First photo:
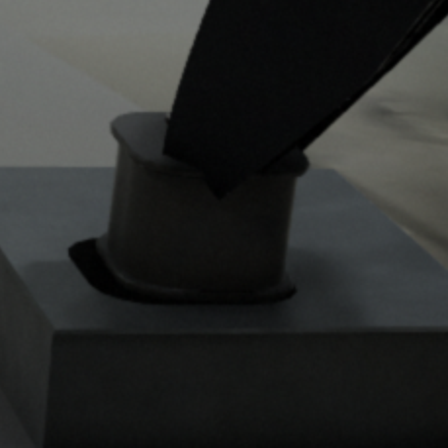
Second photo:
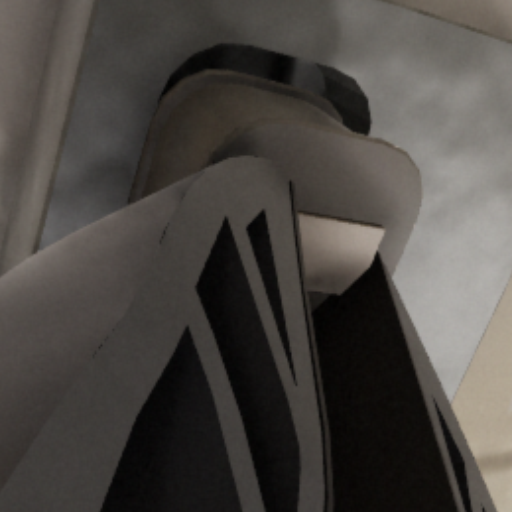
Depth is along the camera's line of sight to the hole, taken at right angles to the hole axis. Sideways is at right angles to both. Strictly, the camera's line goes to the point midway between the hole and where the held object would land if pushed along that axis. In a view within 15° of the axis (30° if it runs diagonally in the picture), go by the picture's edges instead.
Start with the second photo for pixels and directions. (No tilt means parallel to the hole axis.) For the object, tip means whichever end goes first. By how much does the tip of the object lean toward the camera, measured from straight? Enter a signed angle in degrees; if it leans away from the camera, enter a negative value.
-2°
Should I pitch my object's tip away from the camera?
No.
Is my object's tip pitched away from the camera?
Yes.
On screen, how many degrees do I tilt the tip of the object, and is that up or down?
2°, down
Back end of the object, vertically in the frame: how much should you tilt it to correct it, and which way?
2°, up
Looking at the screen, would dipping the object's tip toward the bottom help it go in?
Yes
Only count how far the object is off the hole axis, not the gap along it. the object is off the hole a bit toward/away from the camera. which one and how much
toward, 2 mm
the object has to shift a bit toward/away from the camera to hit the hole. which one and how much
away, 2 mm
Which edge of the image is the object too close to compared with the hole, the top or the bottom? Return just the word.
bottom
